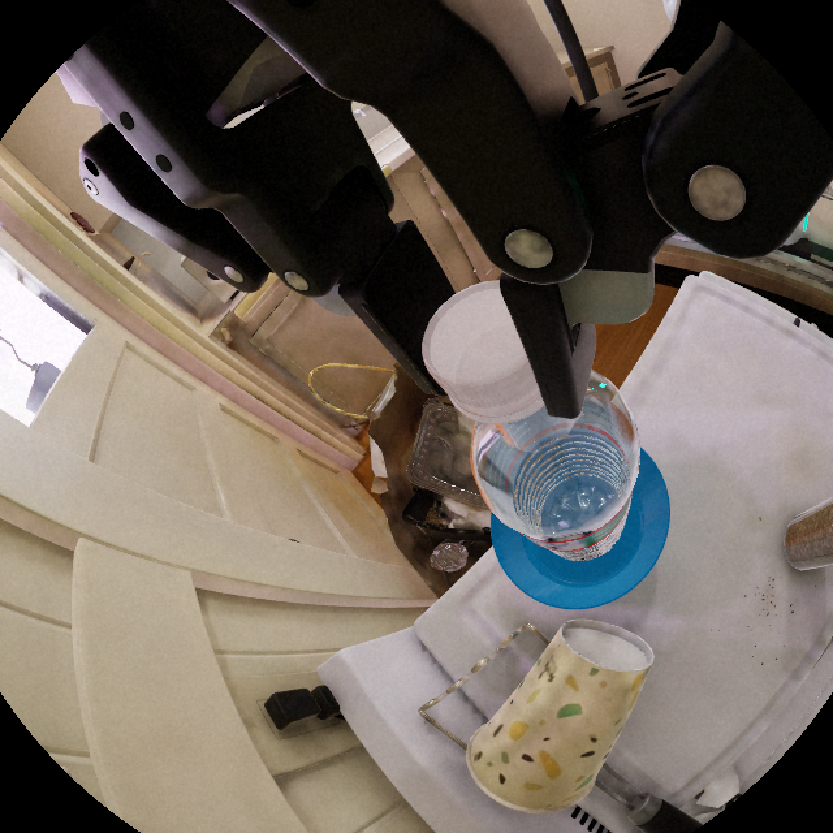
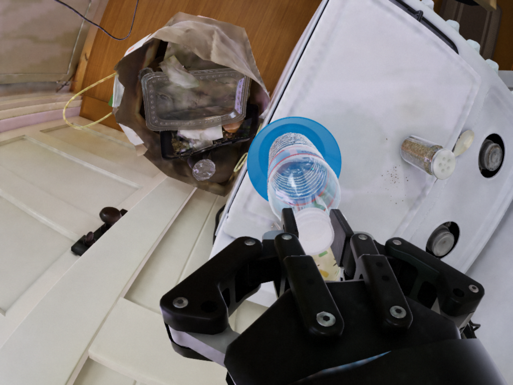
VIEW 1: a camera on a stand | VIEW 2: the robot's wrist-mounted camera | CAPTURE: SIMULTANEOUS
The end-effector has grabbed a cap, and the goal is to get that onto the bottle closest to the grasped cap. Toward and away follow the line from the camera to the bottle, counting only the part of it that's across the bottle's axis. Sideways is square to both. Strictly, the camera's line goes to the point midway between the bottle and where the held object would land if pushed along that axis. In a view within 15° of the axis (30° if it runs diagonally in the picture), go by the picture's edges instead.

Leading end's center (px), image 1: (503, 366)
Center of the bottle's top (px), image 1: (523, 378)
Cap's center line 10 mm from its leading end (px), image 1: (488, 341)
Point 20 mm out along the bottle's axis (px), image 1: (498, 325)
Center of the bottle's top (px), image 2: (312, 219)
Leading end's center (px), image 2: (310, 226)
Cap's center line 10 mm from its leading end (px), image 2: (312, 234)
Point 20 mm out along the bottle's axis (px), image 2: (317, 234)
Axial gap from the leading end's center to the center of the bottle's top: 6.9 mm
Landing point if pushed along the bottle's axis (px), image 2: (308, 221)
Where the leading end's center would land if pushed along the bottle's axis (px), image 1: (511, 382)

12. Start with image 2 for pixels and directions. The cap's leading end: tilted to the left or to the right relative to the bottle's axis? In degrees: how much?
1° right
